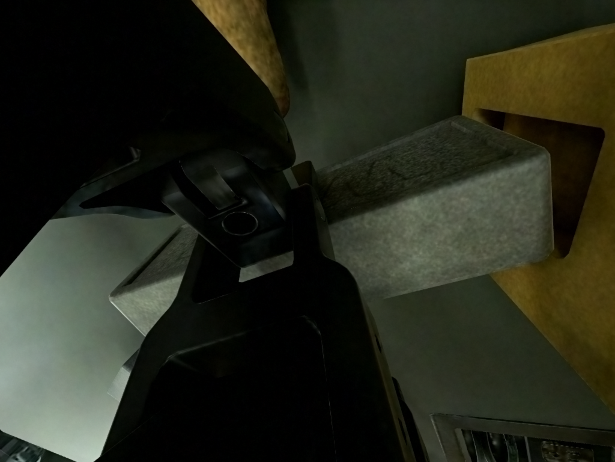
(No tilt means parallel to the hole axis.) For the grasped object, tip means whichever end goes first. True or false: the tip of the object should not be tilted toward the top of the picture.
True

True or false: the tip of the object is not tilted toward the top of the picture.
False

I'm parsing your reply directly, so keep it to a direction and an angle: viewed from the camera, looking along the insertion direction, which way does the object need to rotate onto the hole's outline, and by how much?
counterclockwise 2°

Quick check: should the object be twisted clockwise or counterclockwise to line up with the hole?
counterclockwise

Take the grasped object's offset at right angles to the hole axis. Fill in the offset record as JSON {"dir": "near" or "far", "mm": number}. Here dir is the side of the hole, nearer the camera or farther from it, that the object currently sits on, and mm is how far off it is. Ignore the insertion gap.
{"dir": "near", "mm": 5.9}

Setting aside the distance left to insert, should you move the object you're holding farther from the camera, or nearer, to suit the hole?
Farther

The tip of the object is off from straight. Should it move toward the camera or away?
away

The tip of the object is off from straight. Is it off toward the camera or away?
toward

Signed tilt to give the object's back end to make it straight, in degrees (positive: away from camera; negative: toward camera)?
-9°
